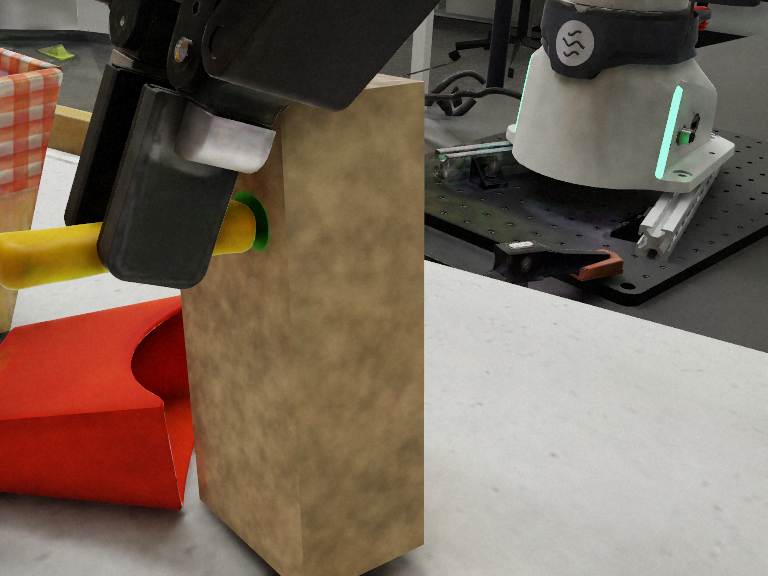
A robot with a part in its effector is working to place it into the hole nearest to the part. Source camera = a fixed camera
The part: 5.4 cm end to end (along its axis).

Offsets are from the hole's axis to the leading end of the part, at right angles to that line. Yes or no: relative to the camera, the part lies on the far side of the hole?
No

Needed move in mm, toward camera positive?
-2 mm

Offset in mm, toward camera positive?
2 mm

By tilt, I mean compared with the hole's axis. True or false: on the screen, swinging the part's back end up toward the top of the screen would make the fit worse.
True

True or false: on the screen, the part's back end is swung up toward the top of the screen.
True

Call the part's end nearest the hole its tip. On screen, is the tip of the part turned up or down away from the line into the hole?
down
